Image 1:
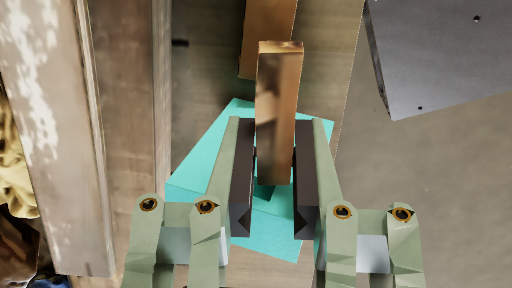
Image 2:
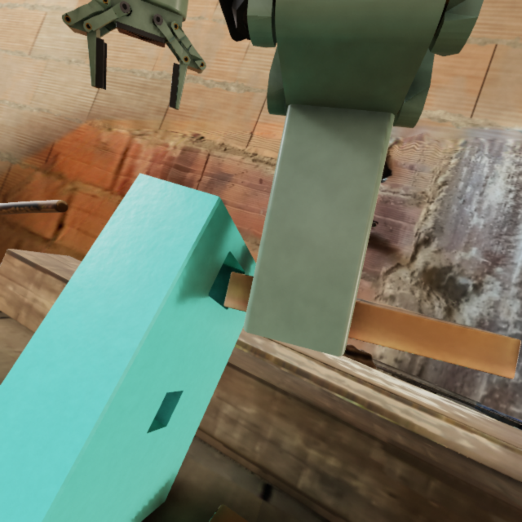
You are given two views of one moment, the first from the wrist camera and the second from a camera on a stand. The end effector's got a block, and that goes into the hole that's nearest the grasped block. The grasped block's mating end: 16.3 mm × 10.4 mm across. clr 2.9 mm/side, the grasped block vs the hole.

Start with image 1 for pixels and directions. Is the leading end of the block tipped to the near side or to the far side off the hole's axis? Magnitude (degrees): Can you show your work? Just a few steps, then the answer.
If it were straight, the block would be seen about 51° from end-on
It's seen about 43° from end-on
Its back end leans 51 - 43 = 8° to the near side, so its leading end points to the far side
Final answer: 8° to the far side

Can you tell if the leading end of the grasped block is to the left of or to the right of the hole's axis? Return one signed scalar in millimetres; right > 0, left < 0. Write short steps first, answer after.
Leading end at (273, 178), hole at (252, 185)
Gap along the axis ≈ 5.8 mm
Pushed straight in, it lands at (271, 187)
Its miss has a component of 19.3 px right
Scale that way ≈ 1.99 px/mm
Offset = 19.3 / 1.99 = 9.7 mm
Final answer: 9.7

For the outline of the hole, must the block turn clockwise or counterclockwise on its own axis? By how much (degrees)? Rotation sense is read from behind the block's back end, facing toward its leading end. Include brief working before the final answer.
Across its leading end, its midline runs from (257, 178) to (289, 179)
Matched to the hole, that would run from (257, 175) to (289, 182)
So it's rolled about 15° counterclockwise
Final answer: 15° clockwise

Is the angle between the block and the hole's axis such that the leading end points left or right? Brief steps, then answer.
Leading end at (273, 178)
50 mm back along its center line: (276, 94)
If it were straight, that would be at (288, 87)
The difference has a component of 10.4 px left
At about 2.41 px/mm, that's 10.4 / 2.41 = 4.3 mm
Its back end leans asin(4.3 / 50) = 5° that way, so its leading end points right
Final answer: right
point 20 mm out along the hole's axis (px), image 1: (256, 153)
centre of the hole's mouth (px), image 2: (228, 282)
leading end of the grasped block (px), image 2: (232, 288)
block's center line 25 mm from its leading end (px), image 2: (312, 307)
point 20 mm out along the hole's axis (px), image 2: (281, 303)
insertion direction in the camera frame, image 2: [-0.90, -0.32, 0.30]
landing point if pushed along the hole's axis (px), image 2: (216, 282)

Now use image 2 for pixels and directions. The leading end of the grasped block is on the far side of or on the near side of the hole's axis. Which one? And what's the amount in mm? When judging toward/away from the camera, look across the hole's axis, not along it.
9.7 mm to the near side

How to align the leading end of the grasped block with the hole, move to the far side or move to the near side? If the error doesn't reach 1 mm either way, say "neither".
far side
